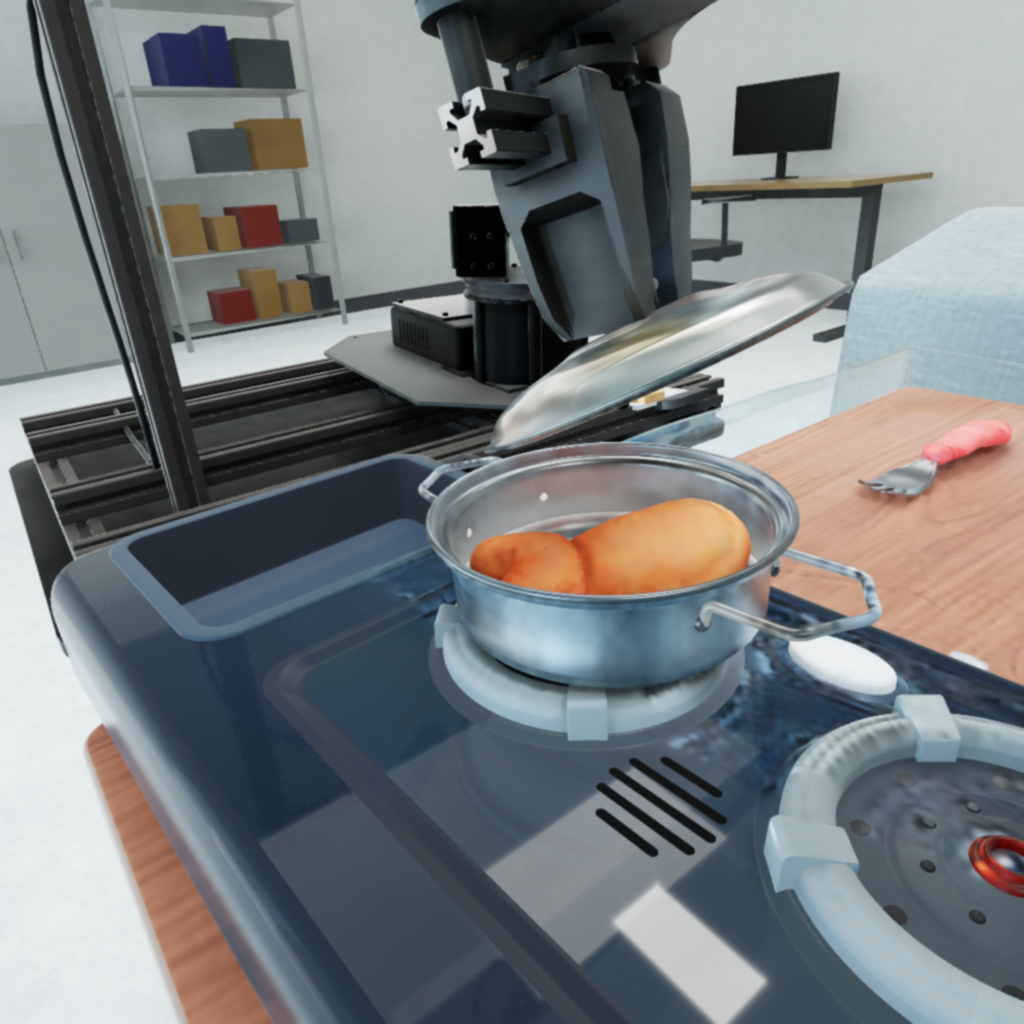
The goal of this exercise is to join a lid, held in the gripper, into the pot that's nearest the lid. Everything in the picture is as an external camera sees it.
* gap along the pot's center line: 37 mm
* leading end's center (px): (658, 377)
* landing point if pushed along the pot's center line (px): (655, 510)
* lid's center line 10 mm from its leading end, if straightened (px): (659, 337)
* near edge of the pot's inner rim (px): (598, 596)
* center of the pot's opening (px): (606, 504)
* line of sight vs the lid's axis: 87 deg
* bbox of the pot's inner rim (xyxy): [432, 445, 791, 596]
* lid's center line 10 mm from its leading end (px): (643, 340)
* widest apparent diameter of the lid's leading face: 402 px
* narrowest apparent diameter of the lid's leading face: 23 px
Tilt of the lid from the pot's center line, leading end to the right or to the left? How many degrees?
right, 24 deg
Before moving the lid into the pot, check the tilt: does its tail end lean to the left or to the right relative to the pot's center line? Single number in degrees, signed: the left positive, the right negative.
+24
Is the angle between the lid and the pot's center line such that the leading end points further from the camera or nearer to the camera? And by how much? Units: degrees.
nearer, 12 deg
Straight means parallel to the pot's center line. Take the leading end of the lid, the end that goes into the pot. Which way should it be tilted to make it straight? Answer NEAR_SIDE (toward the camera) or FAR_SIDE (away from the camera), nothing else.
FAR_SIDE
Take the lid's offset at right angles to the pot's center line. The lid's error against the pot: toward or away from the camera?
Toward
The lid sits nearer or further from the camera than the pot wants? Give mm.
Nearer, 3 mm.
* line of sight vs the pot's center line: 66 deg
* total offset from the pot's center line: 14 mm
